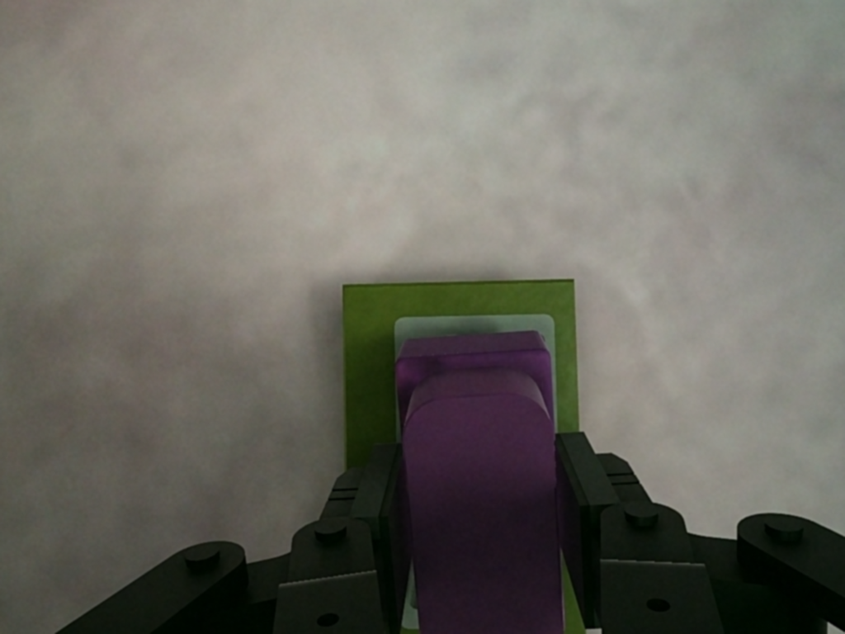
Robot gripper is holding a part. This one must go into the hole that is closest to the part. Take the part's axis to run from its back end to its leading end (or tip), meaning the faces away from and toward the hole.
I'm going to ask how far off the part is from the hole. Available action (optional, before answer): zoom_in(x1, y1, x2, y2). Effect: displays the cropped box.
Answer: zoom_in(280, 150, 750, 620)
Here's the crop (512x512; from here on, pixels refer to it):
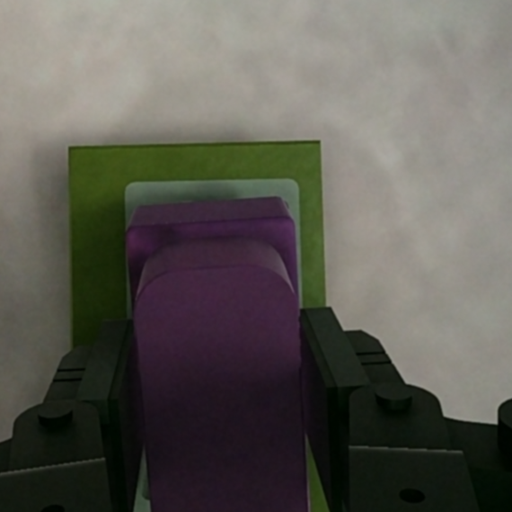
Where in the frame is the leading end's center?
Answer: (218, 346)
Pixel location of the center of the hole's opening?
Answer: (215, 348)
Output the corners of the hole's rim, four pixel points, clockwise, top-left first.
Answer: (135, 202), (288, 198), (297, 500), (140, 500)
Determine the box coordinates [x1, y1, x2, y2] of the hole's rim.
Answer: [135, 198, 297, 500]
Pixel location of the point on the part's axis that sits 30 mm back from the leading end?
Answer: (222, 414)
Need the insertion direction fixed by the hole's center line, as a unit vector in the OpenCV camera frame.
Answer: [0.05, 0.07, 1.00]
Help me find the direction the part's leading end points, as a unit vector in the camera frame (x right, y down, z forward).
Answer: [0.06, -0.19, 0.98]
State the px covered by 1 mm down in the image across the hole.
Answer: 4.5
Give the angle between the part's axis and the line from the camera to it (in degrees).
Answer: 23°
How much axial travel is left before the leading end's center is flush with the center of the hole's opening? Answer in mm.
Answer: Can't tell exactly when looking along the axis: about 0 to 19 mm. A side view would settle it.
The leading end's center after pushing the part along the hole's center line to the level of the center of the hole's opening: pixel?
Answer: (216, 338)
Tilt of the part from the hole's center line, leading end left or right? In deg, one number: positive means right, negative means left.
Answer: 0
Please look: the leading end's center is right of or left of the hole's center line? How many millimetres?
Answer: 0 mm
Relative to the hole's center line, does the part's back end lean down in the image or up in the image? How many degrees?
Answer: down, 15°
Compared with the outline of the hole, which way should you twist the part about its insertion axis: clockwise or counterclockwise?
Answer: Twist it clockwise.
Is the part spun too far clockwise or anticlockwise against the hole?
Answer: anticlockwise
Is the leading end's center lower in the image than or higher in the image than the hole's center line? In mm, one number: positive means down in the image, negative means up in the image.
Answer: -2
